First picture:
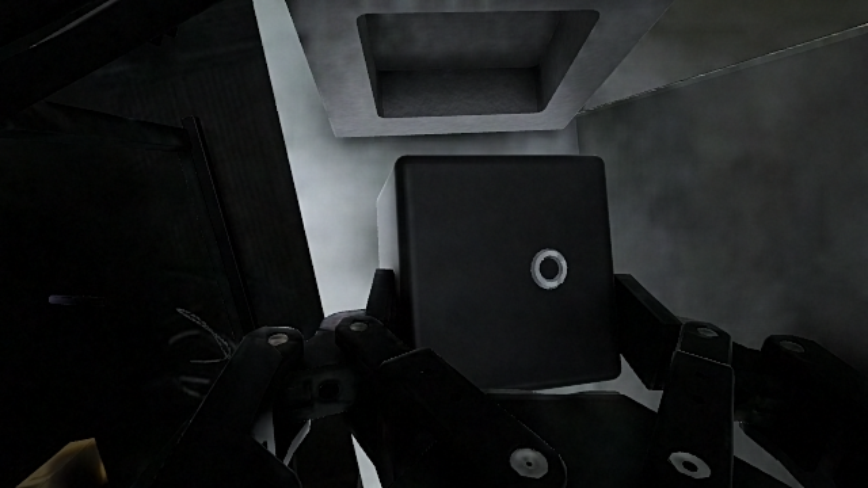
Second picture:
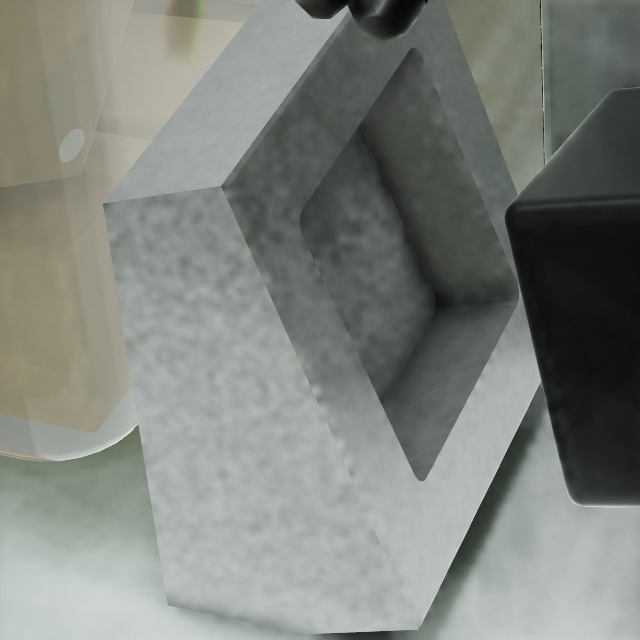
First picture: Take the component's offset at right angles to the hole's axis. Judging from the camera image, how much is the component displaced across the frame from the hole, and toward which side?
1.0 mm toward the left
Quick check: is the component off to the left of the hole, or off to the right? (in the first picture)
It's off to the left.
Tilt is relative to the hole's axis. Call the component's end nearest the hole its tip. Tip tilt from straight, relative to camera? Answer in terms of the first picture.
4° toward the camera.
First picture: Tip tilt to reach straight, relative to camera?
4° away from the camera.
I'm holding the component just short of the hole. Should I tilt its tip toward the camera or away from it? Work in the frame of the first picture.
Away from the camera.
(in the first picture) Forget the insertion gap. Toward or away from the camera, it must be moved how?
Toward the camera
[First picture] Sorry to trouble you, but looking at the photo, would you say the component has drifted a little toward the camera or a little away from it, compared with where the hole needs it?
away
